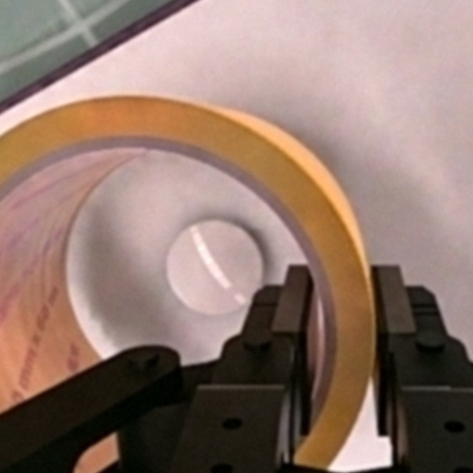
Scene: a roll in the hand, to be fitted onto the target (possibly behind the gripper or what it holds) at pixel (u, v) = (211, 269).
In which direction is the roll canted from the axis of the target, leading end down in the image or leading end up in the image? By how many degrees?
1° up
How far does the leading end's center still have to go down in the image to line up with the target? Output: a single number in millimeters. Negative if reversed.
0.0
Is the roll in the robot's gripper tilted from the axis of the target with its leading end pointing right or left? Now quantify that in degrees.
0°
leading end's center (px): (197, 276)
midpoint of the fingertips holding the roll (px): (343, 315)
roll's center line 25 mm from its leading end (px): (175, 298)
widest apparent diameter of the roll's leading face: 338 px
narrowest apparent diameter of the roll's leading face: 324 px
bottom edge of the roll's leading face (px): (202, 435)
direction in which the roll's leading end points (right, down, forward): [0.04, -0.16, 0.99]
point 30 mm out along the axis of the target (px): (189, 292)
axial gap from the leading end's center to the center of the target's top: 9.8 mm
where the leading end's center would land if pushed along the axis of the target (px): (204, 270)
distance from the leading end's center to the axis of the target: 2.2 mm
